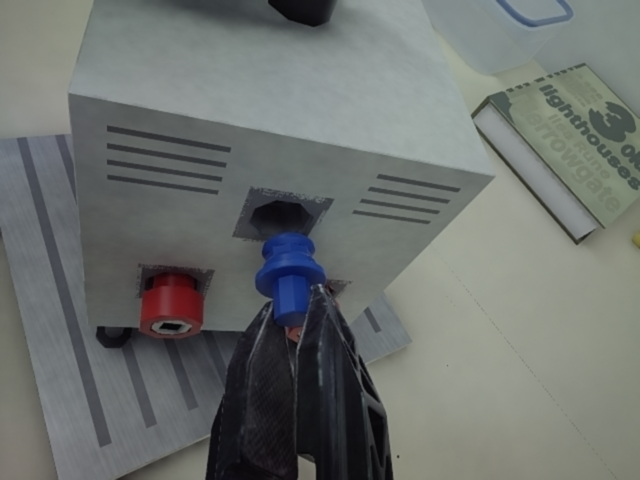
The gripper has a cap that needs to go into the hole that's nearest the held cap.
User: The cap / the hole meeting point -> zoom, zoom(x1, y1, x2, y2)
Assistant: zoom(200, 210, 370, 380)
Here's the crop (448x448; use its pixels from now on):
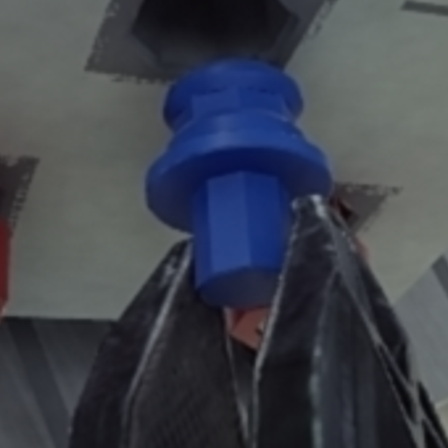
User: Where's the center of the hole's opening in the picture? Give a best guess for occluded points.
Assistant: (210, 27)
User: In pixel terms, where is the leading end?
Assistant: (232, 91)
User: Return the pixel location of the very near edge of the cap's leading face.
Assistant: (229, 52)
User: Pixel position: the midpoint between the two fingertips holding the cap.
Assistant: (252, 228)
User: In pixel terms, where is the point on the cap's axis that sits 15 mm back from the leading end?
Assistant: (239, 192)
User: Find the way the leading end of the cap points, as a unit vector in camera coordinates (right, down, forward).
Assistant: [-0.10, -0.82, 0.56]
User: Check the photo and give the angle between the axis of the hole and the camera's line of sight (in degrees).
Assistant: 54
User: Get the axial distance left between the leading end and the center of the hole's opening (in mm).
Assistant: 3.9
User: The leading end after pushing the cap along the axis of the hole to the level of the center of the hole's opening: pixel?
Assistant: (229, 65)
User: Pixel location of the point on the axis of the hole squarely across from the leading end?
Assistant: (212, 53)
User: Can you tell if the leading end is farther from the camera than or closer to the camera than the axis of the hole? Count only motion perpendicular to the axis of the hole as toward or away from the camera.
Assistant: farther
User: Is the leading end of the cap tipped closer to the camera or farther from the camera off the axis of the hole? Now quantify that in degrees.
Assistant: 1 degree farther
